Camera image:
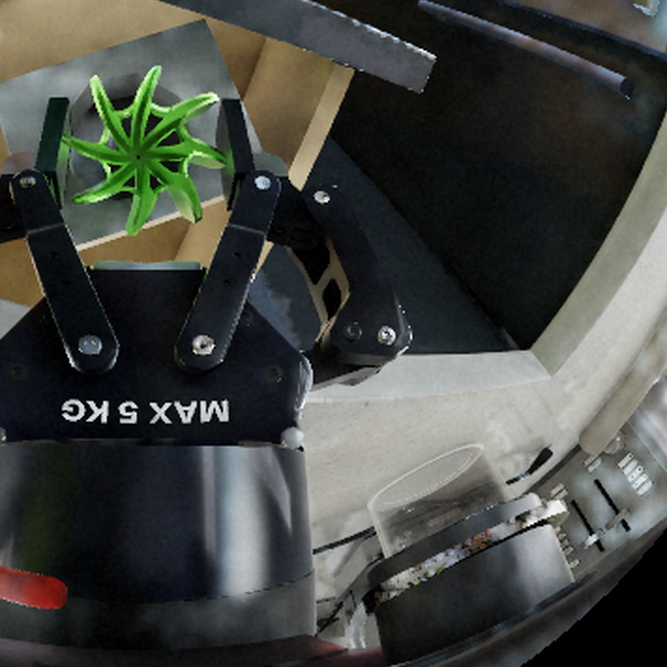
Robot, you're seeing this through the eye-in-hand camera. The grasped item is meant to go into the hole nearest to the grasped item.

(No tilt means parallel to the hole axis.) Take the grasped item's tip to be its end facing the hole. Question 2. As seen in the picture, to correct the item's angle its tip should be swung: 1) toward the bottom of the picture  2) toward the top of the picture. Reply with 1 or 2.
1
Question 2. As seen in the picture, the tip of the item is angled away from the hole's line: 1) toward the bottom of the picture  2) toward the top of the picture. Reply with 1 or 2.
2
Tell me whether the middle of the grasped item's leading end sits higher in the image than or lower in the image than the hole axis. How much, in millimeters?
11.3 mm lower
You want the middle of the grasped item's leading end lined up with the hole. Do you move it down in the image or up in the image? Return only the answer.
Up
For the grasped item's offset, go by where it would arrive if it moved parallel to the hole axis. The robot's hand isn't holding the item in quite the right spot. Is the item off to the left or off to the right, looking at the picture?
It's off to the right.
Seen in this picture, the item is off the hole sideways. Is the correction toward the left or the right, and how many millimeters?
Toward the left, 4.8 mm
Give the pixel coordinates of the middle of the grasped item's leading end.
(138, 157)
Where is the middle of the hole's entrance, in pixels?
(127, 134)
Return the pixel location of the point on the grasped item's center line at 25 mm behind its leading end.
(142, 153)
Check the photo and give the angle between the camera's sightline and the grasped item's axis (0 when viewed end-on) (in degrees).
4.5
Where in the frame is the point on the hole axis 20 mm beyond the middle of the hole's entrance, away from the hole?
(127, 122)
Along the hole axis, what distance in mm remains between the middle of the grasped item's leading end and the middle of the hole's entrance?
Unclear from nearly end-on: probably 0 to 8 mm. A look from the side would help.
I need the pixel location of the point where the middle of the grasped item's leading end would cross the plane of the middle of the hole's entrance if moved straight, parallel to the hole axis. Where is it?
(138, 159)
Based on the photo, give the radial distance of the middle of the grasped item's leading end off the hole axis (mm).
12.3
